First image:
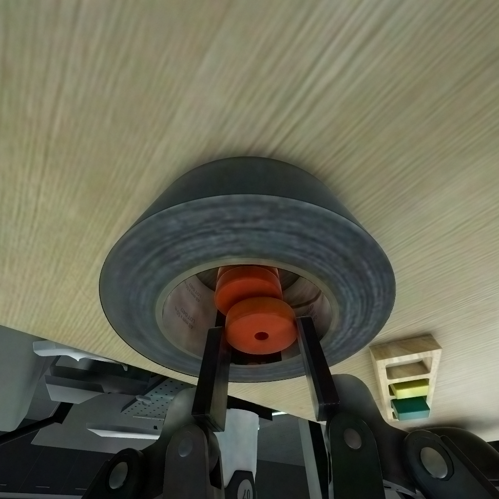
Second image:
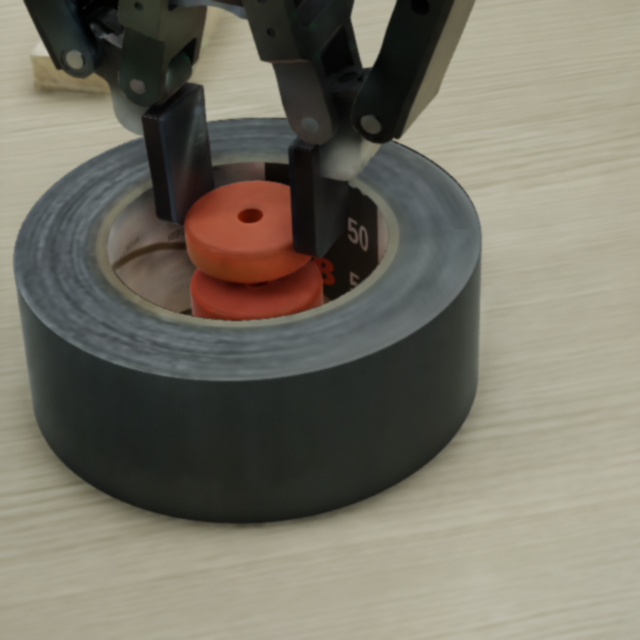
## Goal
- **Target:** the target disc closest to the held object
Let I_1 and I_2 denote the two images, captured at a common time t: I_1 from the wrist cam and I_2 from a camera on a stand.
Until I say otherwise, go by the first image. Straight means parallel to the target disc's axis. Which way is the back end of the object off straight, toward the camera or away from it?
Toward the camera, by 1.9°.

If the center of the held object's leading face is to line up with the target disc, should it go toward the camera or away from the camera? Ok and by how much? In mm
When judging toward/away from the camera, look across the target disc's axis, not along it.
7 mm toward
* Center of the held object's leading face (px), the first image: (260, 318)
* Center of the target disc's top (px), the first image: (248, 303)
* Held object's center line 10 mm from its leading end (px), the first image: (261, 335)
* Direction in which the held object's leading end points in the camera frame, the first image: [-0.01, -0.57, 0.82]
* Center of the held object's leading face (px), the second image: (253, 245)
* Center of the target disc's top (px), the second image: (256, 279)
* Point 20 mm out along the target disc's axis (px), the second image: (252, 219)
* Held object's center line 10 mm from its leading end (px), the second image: (250, 216)
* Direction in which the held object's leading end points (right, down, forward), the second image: [0.06, 0.79, 0.61]
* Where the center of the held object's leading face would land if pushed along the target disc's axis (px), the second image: (253, 259)
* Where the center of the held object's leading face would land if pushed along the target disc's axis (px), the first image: (260, 311)
